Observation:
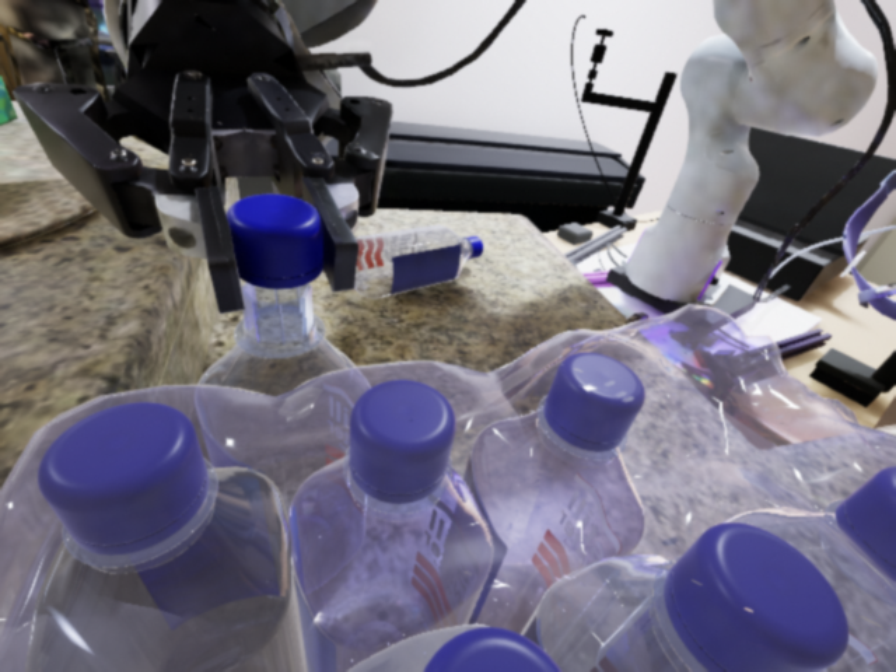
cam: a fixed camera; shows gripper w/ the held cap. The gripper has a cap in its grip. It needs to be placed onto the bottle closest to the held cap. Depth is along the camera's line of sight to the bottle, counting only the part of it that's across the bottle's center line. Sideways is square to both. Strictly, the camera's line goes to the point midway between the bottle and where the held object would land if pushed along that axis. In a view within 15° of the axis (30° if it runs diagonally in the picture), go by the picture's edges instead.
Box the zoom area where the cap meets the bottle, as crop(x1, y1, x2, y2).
crop(170, 130, 350, 310)
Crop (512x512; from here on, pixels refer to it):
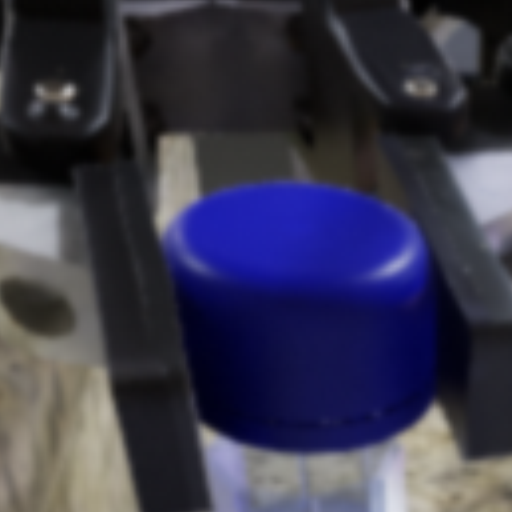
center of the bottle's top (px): (304, 450)
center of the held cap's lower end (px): (312, 385)
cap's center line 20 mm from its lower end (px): (300, 232)
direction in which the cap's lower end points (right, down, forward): [-0.19, 0.75, 0.64]
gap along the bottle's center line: 9 mm
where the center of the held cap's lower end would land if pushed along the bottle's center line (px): (318, 449)

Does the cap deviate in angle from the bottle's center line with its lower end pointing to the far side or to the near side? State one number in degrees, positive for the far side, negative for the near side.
+5.1

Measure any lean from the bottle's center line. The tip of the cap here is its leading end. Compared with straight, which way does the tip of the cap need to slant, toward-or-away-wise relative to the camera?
Toward the camera
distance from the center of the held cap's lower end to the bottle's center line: 2 mm
